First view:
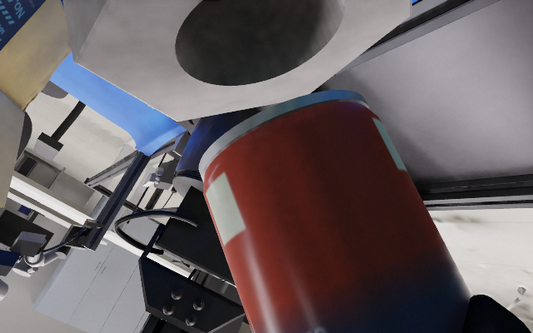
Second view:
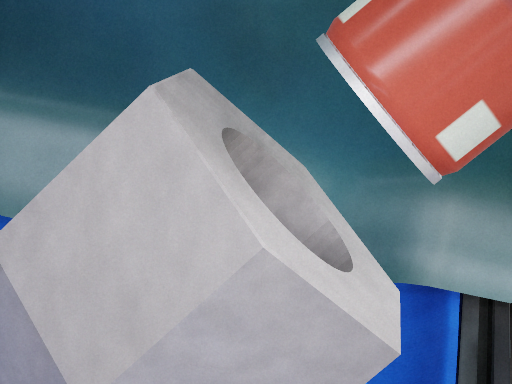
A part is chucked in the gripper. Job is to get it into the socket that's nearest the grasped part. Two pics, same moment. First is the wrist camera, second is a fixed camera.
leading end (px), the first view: [283, 142]
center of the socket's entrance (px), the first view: [261, 37]
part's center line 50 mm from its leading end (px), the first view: [358, 315]
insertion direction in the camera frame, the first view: [-0.29, -0.91, 0.30]
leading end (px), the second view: [375, 111]
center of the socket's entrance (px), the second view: [288, 198]
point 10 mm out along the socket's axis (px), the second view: [314, 175]
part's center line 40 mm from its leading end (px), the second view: [493, 15]
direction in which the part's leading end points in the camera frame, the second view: [-0.76, 0.62, 0.17]
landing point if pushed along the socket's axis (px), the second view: [282, 195]
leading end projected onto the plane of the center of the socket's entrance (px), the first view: [250, 42]

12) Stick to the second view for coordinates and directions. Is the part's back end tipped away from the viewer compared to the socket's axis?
yes

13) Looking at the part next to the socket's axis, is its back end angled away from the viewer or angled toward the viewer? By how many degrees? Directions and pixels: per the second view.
away, 4 deg

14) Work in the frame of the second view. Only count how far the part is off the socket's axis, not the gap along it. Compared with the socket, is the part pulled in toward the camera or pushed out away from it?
Pulled in

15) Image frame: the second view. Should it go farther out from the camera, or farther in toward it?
Farther out from the camera, 3.5 mm.

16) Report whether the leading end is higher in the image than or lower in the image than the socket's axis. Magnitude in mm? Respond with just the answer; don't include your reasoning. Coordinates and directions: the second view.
higher, 1.8 mm

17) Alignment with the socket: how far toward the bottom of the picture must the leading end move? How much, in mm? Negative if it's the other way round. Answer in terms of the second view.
1.8

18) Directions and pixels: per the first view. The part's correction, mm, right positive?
3.9 mm

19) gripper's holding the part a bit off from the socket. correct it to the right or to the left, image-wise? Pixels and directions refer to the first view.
to the right
